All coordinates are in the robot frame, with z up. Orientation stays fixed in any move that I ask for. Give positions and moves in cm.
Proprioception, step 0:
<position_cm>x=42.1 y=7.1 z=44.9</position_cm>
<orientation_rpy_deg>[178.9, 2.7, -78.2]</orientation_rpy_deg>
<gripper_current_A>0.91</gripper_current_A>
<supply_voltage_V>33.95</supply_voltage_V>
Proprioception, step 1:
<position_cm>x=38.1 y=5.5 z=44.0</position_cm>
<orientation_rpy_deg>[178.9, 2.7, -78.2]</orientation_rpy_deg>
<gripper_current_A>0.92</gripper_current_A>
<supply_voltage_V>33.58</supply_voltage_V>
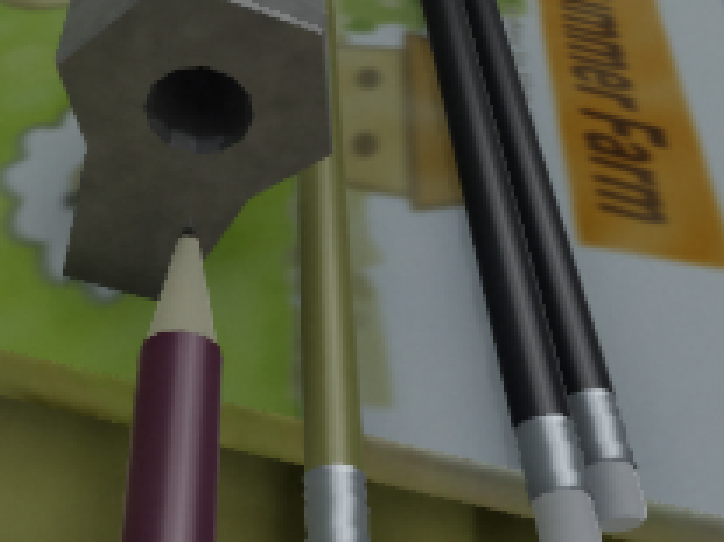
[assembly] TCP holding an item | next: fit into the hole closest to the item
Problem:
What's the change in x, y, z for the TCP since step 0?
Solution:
x=-4.0 y=-1.6 z=-0.9
